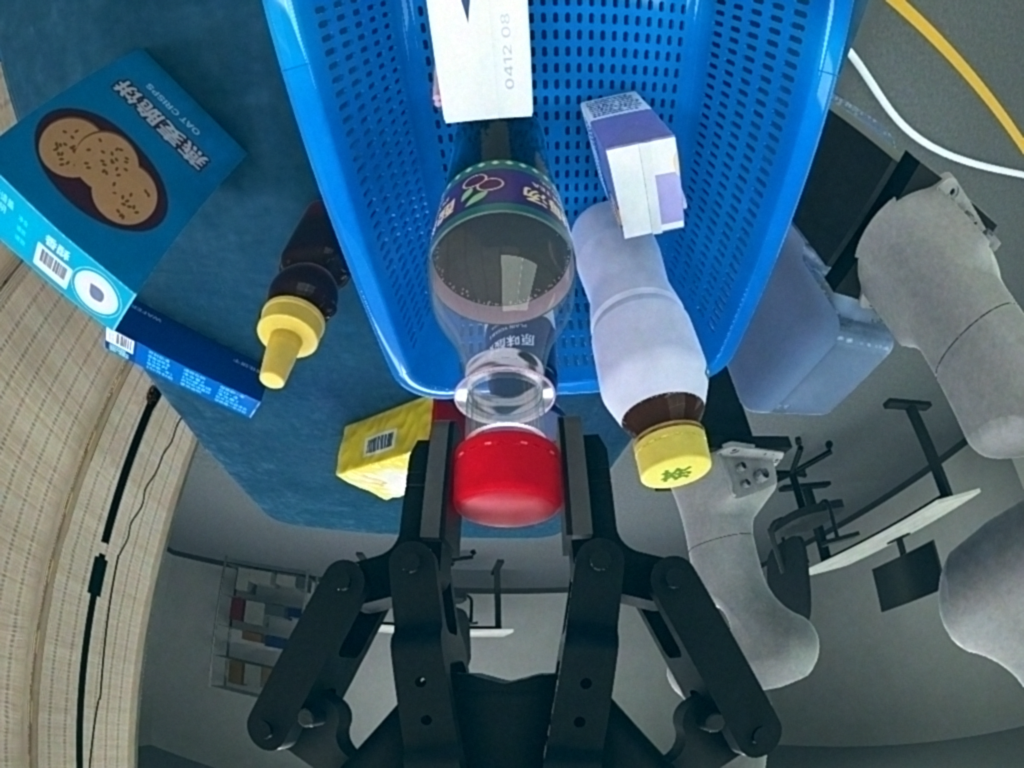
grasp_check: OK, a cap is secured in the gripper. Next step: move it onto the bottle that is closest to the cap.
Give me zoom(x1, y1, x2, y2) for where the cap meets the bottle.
zoom(430, 380, 590, 540)
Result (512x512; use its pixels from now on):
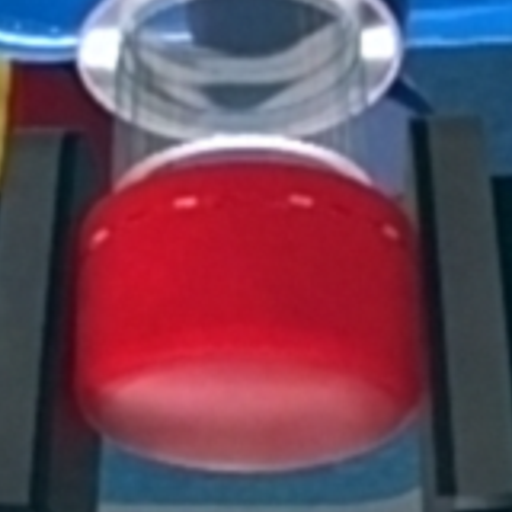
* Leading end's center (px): (247, 247)
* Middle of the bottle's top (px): (243, 204)
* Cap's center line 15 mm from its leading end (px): (248, 398)
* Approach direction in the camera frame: [-0.03, -0.81, 0.59]
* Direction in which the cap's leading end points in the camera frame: [-0.01, -0.79, 0.62]
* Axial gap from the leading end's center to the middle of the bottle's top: 6.1 mm

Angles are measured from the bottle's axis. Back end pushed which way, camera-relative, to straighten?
Away from the camera.

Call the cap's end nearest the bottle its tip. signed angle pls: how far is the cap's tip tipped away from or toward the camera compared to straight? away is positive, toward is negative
+2°

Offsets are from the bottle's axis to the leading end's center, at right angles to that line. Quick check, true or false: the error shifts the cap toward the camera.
True

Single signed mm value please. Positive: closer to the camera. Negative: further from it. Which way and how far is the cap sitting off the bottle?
3.0
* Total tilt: 2 degrees
